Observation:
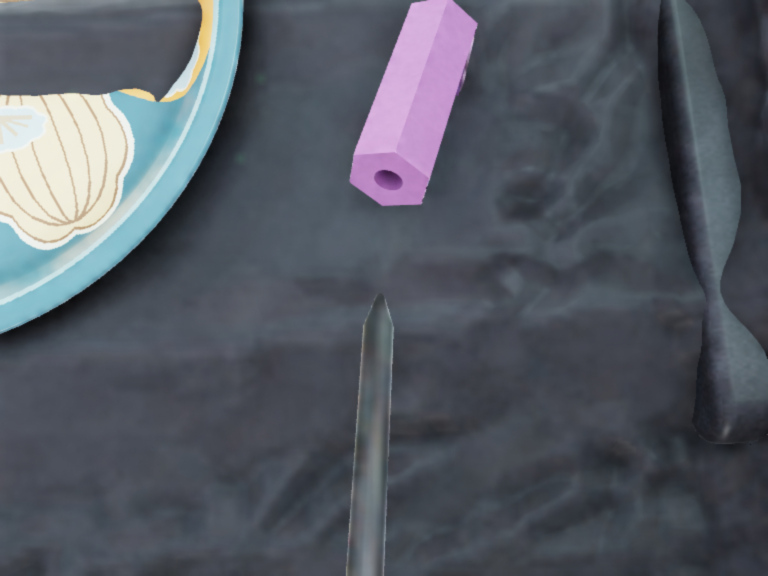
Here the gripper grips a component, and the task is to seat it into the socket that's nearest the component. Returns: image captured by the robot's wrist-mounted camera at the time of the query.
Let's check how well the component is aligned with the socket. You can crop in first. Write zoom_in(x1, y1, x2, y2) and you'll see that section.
zoom_in(220, 120, 530, 430)
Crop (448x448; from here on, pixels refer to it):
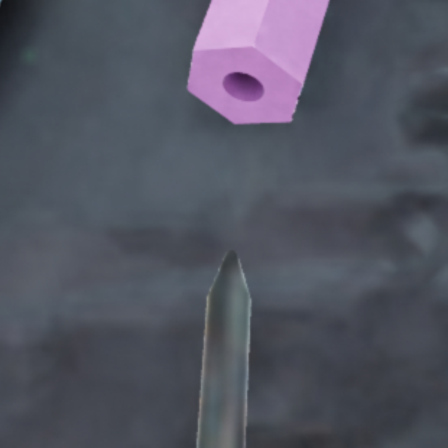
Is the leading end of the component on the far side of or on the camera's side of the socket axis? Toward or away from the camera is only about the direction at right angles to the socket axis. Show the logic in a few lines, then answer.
Leading end at [231, 253], socket at [243, 87]
Gap along the axis ≈ 28.9 mm
Pushed straight in, it lands at [286, 81]
Its miss has a component of 19.2 px towards the camera
Scale that way ≈ 4.44 px/mm
Offset = 19.2 / 4.44 = 4.3 mm
Final answer: camera's side
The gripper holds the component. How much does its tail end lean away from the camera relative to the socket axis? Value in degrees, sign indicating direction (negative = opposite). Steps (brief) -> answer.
If it were straight, the component would be seen about 61° from end-on
It's seen about 53° from end-on
Its tail end leans 61 - 53 = 8° towards the camera, so its leading end points away from the camera
Final answer: -8
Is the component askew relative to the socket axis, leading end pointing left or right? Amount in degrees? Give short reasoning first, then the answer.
Leading end at [231, 253]
20 mm back along its center line: [223, 393]
If it were straight, that would be at [186, 395]
The difference has a component of 34.2 px right
At about 8.64 px/mm, that's 34.2 / 8.64 = 4.0 mm
Its tail end leans asin(4.0 / 20) = 12° that way, so its leading end points left
Final answer: 12 deg left
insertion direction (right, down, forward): [0.26, -0.83, 0.50]
